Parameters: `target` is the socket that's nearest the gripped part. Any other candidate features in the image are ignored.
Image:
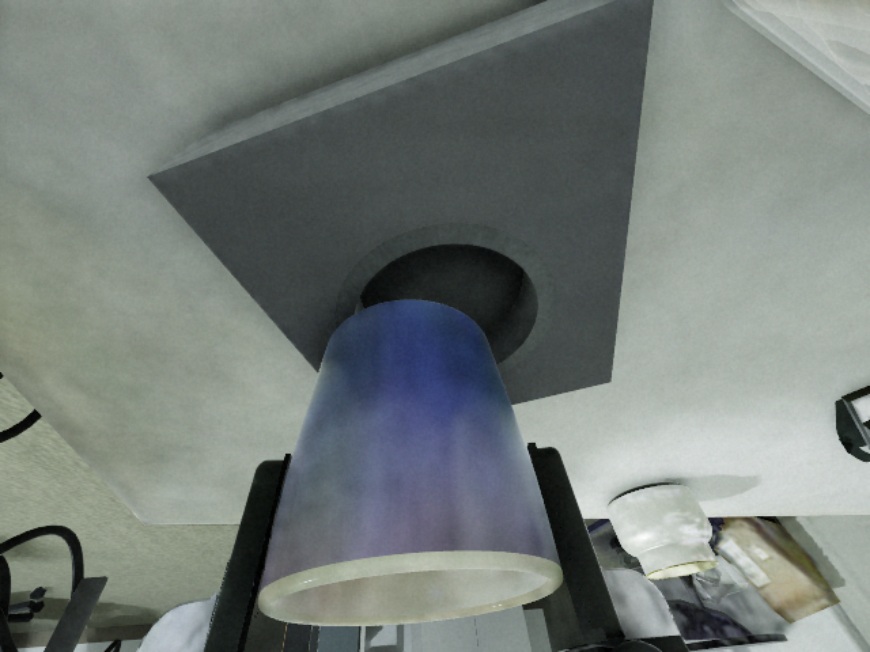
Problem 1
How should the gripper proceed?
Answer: Shift the gripped part 14 mm right and 12 mm to the near side. Then slide it straight in.
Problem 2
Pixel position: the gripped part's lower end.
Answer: [409, 357]
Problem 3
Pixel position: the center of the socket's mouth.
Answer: [447, 324]
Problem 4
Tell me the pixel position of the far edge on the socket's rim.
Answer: [449, 379]
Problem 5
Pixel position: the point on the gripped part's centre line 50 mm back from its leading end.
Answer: [413, 515]
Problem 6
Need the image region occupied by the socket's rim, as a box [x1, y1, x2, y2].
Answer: [355, 243, 537, 380]
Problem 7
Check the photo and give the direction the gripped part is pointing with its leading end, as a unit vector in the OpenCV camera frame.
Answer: [-0.07, -0.69, 0.72]
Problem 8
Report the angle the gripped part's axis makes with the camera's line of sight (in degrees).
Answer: 49°
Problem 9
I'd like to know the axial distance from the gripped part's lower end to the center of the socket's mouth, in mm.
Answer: 2 mm
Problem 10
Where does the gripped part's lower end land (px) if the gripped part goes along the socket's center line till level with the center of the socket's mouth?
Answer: [409, 352]
